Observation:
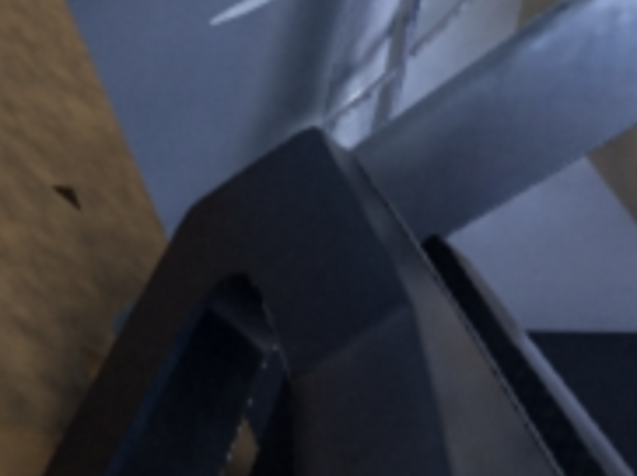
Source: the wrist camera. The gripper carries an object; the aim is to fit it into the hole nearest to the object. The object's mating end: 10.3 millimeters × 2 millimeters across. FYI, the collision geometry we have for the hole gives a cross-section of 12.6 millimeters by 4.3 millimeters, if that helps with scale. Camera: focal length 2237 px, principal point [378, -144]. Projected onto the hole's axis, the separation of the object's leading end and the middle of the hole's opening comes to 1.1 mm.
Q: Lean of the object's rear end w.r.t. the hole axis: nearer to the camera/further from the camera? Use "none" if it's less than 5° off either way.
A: nearer
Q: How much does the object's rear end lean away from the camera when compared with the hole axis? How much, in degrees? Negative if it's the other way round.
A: -8
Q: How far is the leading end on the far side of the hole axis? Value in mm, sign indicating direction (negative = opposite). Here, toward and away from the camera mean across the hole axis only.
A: 2.4
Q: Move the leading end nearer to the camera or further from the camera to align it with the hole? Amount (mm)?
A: 2.4 mm nearer
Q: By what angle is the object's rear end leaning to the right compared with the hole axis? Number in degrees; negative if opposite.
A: 13
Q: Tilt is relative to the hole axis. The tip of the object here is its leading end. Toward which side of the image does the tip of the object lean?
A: Left
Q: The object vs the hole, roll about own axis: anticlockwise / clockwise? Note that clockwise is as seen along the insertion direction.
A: clockwise
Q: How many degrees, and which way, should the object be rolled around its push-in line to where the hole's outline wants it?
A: 13° counterclockwise.
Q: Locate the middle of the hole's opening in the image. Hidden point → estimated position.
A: [142, 387]
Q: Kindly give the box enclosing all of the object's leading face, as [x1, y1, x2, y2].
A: [106, 314, 186, 396]
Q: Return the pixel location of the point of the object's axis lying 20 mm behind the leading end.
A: [336, 235]
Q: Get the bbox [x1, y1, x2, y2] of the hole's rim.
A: [77, 343, 206, 430]
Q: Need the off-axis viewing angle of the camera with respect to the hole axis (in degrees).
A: 66
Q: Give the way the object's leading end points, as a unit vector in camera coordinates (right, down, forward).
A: [-0.78, 0.54, 0.32]
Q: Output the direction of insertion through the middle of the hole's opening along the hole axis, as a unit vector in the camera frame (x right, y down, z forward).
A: [-0.66, 0.73, 0.18]
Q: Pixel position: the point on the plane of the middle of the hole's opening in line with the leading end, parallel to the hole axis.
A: [137, 365]
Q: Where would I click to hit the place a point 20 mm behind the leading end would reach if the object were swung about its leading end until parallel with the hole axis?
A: [308, 182]
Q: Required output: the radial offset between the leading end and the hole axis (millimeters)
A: 2.8
